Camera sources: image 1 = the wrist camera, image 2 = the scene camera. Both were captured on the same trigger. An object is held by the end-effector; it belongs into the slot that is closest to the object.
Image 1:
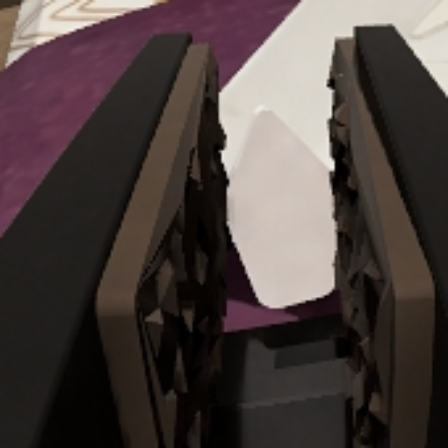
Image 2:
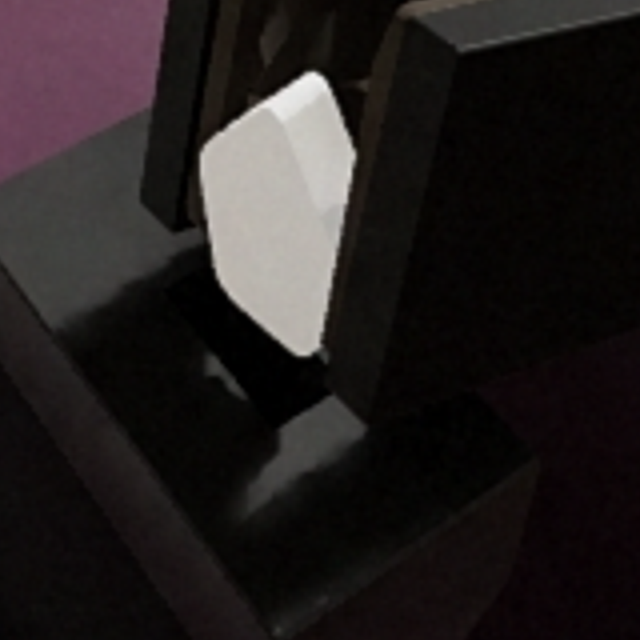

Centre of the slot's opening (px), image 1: (336, 348)
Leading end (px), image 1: (296, 298)
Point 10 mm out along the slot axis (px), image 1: (320, 265)
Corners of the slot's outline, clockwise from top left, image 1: (275, 348), (394, 327), (400, 347), (274, 369)
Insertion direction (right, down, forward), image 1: [0.19, 0.98, 0.11]
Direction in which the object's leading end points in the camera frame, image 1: [0.16, 0.98, 0.13]
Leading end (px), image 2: (284, 310)
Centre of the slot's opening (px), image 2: (251, 337)
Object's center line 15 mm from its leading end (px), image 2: (289, 162)
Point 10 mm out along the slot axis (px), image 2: (254, 252)
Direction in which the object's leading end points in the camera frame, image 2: [0.00, 0.73, 0.68]
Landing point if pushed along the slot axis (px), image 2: (281, 367)
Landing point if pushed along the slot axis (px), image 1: (308, 354)
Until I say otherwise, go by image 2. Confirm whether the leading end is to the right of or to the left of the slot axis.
Right
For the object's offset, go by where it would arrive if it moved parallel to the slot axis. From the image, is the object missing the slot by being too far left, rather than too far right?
No
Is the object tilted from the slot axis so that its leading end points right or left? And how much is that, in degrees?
1° right
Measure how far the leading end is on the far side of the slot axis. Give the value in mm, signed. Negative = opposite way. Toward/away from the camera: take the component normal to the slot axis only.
-2.4
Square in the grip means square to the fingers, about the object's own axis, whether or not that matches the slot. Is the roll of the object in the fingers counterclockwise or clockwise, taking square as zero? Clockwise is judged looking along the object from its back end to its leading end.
Counterclockwise
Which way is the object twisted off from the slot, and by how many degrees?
Counterclockwise, 10°
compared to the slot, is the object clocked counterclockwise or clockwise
counterclockwise
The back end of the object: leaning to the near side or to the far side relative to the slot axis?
Far side
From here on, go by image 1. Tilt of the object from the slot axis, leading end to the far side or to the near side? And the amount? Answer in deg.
1° to the far side
